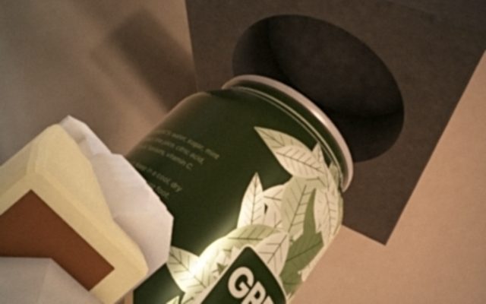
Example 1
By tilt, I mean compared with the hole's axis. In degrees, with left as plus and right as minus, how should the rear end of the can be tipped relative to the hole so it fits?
-5.3°

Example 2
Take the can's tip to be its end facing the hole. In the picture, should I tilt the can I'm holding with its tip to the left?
Yes

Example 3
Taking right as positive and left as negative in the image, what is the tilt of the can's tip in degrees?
5.3°

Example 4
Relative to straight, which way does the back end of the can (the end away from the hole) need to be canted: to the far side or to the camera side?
Camera side

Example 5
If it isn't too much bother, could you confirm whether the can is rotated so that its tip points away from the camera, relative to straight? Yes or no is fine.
No
